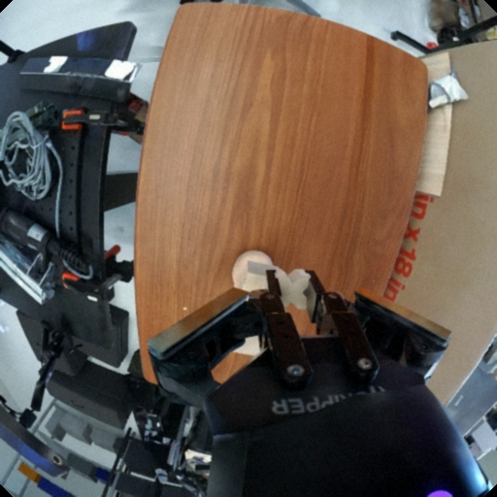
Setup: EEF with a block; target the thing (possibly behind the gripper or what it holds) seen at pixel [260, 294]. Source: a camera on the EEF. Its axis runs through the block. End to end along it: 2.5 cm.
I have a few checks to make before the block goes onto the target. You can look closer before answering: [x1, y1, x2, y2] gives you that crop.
[190, 190, 370, 370]
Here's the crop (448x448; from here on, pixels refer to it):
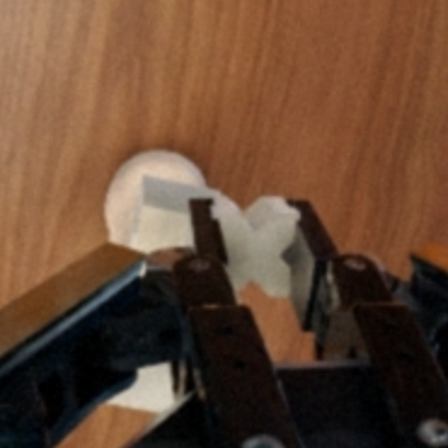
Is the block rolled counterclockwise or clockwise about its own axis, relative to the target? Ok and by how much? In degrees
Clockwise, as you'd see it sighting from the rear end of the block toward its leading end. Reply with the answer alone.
counterclockwise, 11 degrees
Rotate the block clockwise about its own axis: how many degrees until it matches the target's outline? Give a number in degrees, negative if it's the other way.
+11
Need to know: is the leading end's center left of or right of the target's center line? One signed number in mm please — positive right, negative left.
+22.3
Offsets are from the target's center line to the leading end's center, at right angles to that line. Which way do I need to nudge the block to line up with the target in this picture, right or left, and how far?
Left, 22.3 mm
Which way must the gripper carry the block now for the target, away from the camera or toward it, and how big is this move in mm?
Away from the camera, 11.6 mm.
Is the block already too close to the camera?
Yes
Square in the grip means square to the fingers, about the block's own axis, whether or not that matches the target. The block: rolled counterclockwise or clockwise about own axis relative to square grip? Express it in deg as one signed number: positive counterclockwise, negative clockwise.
0
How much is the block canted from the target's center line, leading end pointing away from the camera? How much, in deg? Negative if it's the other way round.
+13
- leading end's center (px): (240, 233)
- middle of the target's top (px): (174, 260)
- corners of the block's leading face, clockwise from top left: (203, 194), (281, 196), (276, 271), (200, 270)
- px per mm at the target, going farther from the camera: 2.6
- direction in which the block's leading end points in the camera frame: [0.01, -0.09, 1.00]
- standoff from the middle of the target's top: 11.1 mm
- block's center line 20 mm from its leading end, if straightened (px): (249, 266)
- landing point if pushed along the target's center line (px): (236, 218)
